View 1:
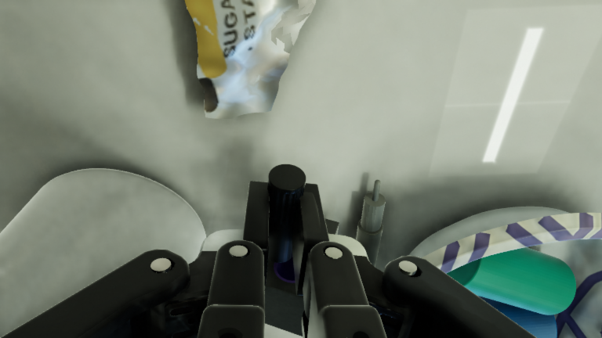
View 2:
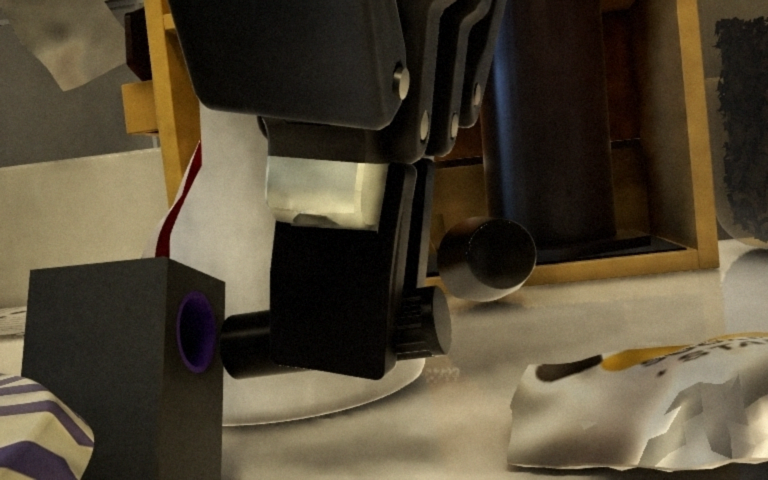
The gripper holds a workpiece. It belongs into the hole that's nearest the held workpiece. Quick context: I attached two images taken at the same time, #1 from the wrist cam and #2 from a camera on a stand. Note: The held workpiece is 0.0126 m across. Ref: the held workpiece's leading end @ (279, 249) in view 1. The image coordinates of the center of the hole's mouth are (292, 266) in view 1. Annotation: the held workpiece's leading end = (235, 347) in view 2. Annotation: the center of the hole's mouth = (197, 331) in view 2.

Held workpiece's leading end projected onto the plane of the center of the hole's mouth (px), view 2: (213, 348)
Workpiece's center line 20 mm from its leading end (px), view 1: (282, 218)

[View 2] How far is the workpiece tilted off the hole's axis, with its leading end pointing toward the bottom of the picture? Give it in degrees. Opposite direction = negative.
3

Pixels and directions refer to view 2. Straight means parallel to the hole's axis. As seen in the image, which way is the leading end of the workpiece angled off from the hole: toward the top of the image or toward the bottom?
bottom
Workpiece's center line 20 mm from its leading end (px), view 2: (329, 334)

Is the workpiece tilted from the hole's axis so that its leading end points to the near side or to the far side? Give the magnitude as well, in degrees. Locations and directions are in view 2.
Far side, 4°

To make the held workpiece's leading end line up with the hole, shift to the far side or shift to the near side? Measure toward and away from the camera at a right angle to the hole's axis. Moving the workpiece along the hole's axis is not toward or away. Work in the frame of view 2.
Near side

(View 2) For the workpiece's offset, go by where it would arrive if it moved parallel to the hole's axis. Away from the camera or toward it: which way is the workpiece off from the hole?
away
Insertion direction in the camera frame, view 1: [-0.05, 0.78, 0.63]
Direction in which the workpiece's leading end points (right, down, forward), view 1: [-0.11, 0.73, 0.68]
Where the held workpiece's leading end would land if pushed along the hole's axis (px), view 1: (278, 257)
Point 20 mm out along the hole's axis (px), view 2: (296, 324)

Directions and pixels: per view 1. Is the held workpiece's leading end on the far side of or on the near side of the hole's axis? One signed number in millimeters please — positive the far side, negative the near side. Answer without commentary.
4.6

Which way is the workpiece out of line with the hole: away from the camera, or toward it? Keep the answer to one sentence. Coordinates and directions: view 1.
It is out of line away from the camera.
